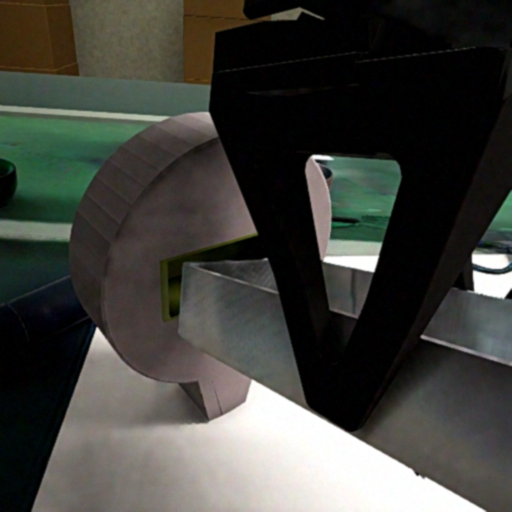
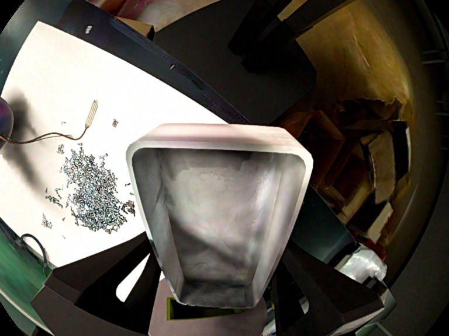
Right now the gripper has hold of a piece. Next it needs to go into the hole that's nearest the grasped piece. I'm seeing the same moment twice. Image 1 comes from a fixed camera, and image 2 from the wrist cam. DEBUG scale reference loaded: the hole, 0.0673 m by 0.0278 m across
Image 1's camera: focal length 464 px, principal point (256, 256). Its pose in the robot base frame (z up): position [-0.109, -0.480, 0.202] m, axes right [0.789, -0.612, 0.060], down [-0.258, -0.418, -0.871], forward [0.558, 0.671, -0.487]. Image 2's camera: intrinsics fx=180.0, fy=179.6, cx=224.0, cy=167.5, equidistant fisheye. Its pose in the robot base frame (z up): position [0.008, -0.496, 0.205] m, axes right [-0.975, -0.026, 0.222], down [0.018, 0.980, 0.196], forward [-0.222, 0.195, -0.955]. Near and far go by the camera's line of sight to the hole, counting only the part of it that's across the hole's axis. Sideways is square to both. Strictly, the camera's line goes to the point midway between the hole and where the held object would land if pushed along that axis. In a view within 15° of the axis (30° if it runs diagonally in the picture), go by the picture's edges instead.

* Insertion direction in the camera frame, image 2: [-0.03, 0.98, 0.19]
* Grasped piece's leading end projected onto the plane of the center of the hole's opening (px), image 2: (217, 308)
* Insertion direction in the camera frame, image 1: [-0.61, -0.42, 0.67]
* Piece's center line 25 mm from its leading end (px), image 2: (217, 283)
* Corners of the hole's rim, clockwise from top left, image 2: (169, 298), (233, 292), (241, 311), (170, 319)
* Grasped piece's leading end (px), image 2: (217, 295)
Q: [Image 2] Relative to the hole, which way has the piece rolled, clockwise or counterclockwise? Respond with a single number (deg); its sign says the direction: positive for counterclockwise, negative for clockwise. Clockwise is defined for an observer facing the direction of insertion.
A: -14
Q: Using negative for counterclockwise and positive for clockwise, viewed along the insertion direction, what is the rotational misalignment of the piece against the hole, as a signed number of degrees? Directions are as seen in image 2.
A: +14°
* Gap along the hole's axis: 23.2 mm
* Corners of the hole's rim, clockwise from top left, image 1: (167, 261), (293, 224), (288, 274), (169, 318)
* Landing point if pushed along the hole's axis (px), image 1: (213, 266)
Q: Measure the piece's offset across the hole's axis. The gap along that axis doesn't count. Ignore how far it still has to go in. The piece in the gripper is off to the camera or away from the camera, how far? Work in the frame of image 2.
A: To the camera, 3.3 mm.
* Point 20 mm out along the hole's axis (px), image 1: (262, 289)
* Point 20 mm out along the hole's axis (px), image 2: (203, 294)
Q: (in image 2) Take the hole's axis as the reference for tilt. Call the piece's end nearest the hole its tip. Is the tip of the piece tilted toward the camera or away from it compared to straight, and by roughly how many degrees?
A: Away from the camera, 15°
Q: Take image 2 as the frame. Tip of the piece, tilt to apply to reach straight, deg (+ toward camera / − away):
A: 15°
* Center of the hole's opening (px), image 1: (235, 268)
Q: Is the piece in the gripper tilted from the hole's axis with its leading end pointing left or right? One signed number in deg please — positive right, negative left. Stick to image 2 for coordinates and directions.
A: +1
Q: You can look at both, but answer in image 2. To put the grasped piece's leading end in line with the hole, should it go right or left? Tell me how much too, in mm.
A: 12.5 mm left
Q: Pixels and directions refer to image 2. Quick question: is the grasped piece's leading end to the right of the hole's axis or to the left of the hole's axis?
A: Right
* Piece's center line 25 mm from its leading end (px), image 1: (289, 306)
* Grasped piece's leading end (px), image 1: (245, 291)
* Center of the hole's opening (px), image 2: (204, 306)
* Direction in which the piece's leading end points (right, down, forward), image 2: [-0.03, 0.89, 0.45]
